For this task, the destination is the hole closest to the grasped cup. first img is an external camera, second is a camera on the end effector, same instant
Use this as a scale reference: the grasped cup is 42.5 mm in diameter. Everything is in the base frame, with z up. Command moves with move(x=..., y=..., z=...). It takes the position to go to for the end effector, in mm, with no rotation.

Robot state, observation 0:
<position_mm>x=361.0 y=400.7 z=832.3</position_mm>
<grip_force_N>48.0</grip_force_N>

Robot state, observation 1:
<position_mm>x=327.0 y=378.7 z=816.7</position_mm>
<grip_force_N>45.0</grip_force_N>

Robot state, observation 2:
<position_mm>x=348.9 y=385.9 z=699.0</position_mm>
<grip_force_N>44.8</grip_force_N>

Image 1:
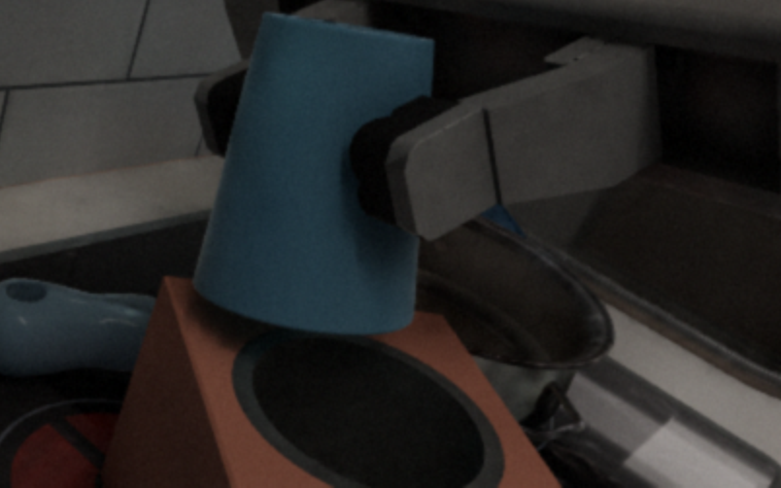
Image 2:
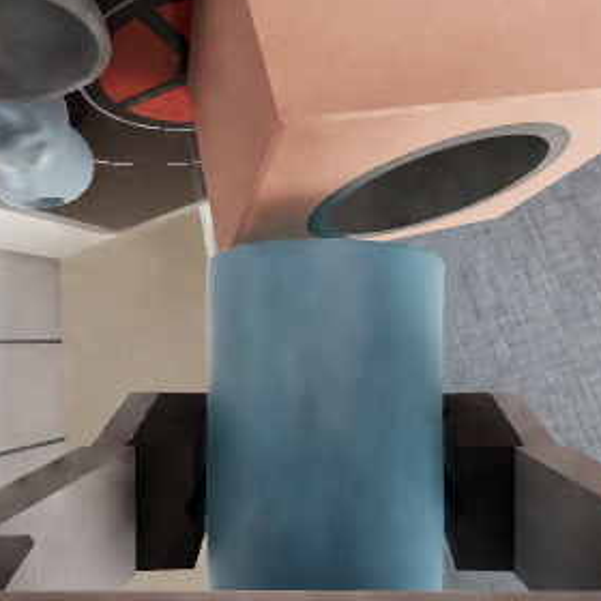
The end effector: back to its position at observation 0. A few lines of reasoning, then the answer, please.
Now at x=348.9 y=385.9 z=699.0
Move by x=12.1 y=14.8 z=133.3
x: 348.9 + 12.1 = 361.0
y: 385.9 + 14.8 = 400.7
z: 699.0 + 133.3 = 832.3
=> move(x=361.0, y=400.7, z=832.3)
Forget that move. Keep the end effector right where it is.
move(x=348.9, y=385.9, z=699.0)
